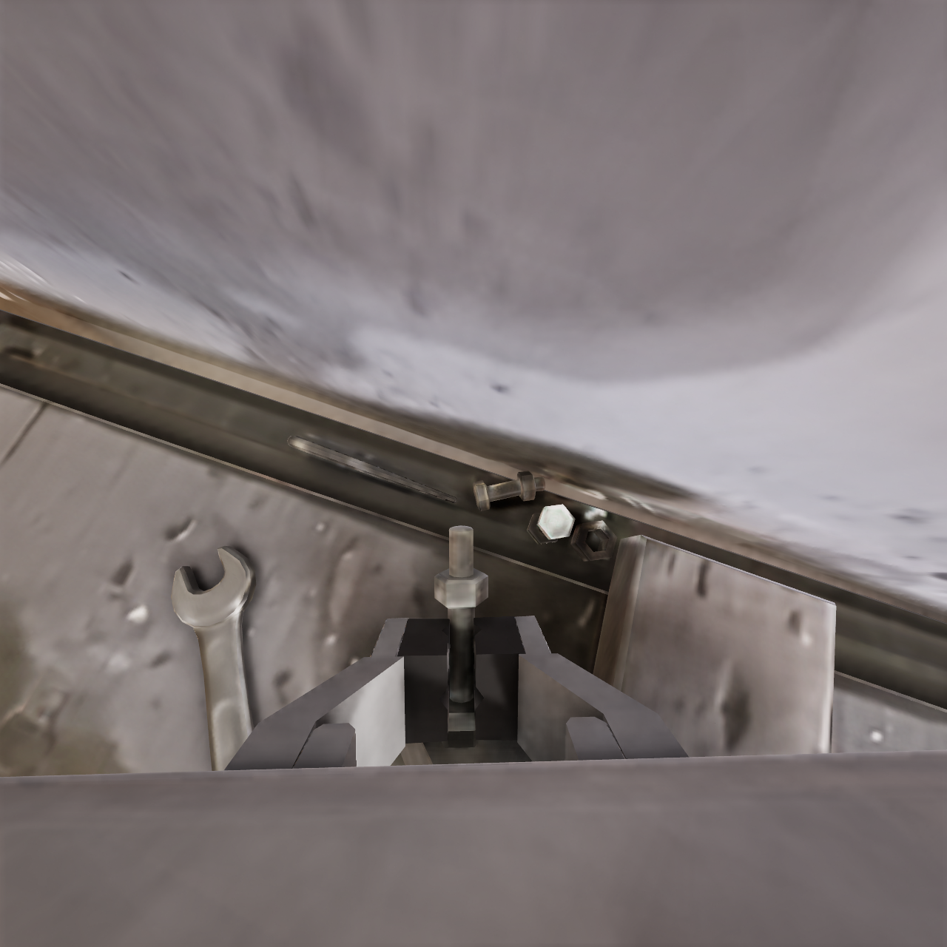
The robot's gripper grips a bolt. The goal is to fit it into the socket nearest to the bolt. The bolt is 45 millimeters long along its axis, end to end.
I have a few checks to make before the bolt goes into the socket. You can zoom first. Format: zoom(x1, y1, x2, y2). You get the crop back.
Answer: zoom(380, 450, 680, 750)
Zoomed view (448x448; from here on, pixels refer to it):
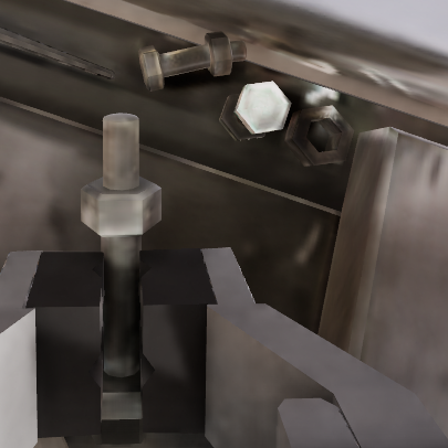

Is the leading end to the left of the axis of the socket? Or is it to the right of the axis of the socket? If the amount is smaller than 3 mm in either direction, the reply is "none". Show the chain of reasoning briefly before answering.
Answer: Leading end at (121, 397), socket at (119, 408)
Gap along the axis ≈ 2.6 mm
Pushed straight in, it lands at (121, 410)
Its miss has a component of 1.9 px to the right
Scale that way ≈ 6.31 px/mm
Offset = 1.9 / 6.31 = 0.3 mm
Answer: none

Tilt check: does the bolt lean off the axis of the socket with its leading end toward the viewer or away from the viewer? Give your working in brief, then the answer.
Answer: Leading end at (121, 397)
30 mm back along its center line: (121, 208)
If it were straight, that would be at (121, 226)
The difference has a component of 21.7 px away from the viewer
At about 3.74 px/mm, that's 21.7 / 3.74 = 5.8 mm
Its tail end leans asin(5.8 / 30) = 11° that way, so its leading end points toward the viewer
Answer: toward

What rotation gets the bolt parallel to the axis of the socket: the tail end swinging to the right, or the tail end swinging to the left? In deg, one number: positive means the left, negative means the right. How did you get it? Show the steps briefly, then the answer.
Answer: Leading end at (121, 397)
30 mm back along its center line: (121, 208)
If it were straight, that would be at (121, 226)
The difference has a component of 0.1 px to the right
At about 6.67 px/mm, that's 0.1 / 6.67 = 0.0 mm
Its tail end leans asin(0.0 / 30) = 0° that way
Answer: 0
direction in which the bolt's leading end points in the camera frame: [0.00, 1.00, 0.03]
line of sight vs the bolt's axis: 54°
